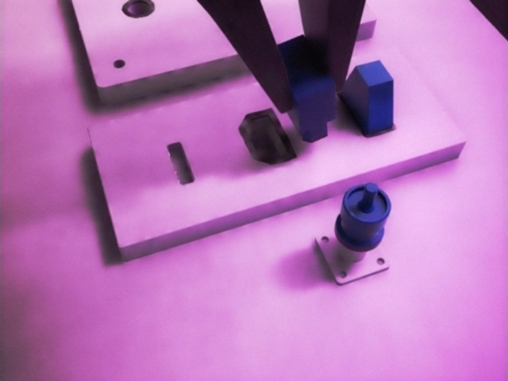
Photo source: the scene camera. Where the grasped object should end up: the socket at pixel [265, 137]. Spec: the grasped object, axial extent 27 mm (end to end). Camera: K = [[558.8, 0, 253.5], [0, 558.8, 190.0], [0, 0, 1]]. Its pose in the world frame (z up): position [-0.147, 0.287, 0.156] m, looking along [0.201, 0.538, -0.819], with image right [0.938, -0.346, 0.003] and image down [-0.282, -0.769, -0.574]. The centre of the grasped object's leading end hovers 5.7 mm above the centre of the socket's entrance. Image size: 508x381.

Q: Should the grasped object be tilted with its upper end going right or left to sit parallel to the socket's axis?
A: right

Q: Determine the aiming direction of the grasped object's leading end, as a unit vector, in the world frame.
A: [0.17, 0.05, -0.98]

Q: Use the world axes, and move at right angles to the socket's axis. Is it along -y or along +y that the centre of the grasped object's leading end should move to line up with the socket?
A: +y

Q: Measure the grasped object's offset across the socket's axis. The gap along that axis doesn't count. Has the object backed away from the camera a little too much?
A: Yes

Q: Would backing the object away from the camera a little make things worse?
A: Yes

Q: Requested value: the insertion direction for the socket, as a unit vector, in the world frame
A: [0.00, 0.00, -1.00]

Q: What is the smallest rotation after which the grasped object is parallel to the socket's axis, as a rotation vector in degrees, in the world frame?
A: [-3, 10, 0]

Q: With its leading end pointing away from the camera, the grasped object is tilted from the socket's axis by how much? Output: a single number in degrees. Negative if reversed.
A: 7

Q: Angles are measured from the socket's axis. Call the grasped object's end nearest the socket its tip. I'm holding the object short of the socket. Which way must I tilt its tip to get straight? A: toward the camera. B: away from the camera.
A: A

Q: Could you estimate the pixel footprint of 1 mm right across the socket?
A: 3.0

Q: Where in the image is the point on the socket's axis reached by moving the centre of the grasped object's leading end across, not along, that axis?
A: (265, 125)

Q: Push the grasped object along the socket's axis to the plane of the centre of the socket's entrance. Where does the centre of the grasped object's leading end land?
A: (304, 133)
